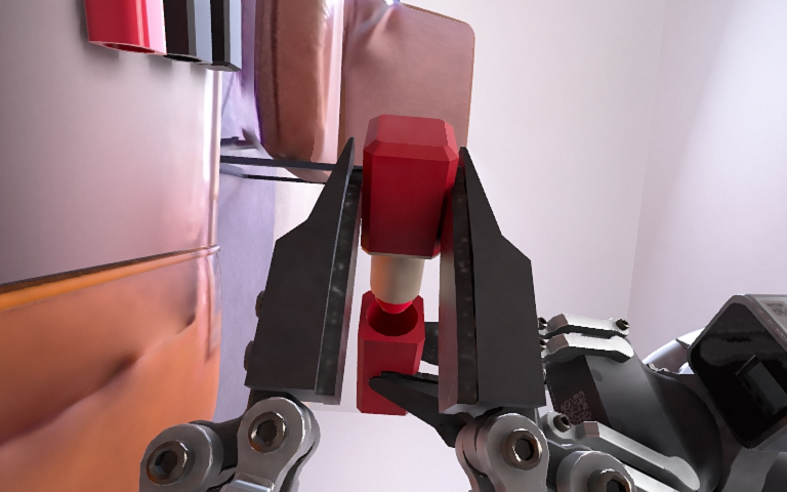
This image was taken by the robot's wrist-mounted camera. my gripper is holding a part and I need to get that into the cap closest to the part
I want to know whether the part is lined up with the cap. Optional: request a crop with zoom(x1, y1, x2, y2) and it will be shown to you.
zoom(290, 180, 500, 390)
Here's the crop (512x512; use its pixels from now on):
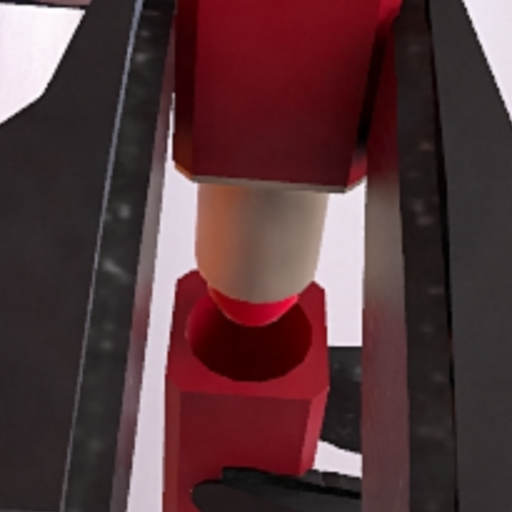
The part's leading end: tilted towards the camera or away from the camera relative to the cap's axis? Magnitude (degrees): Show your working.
If it were straight, the part would be seen about 42° from end-on
It's seen about 42° from end-on
Its back end leans 42 - 42 = 0°
Final answer: 0°
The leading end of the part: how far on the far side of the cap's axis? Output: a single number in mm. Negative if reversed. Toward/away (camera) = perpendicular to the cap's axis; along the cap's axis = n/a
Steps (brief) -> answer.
Leading end at [251, 307], cap at [249, 330]
Gap along the axis ≈ 2.4 mm
Pushed straight in, it lands at [249, 319]
Its miss has a component of 11.0 px away from the camera
Scale that way ≈ 5.85 px/mm
Offset = 11.0 / 5.85 = 1.9 mm
Final answer: +1.9
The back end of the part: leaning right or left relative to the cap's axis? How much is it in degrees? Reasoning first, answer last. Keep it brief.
Leading end at [251, 307]
30 mm back along its center line: [270, 125]
If it were straight, that would be at [269, 127]
The difference has a component of 1.0 px right
At about 8.95 px/mm, that's 1.0 / 8.95 = 0.1 mm
Its back end leans asin(0.1 / 30) = 0° that way
Final answer: 0°
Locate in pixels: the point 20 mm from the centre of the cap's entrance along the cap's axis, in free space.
[260, 219]
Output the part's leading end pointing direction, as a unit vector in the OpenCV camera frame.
[-0.07, 0.77, 0.63]
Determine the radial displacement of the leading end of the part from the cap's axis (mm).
1.9 mm
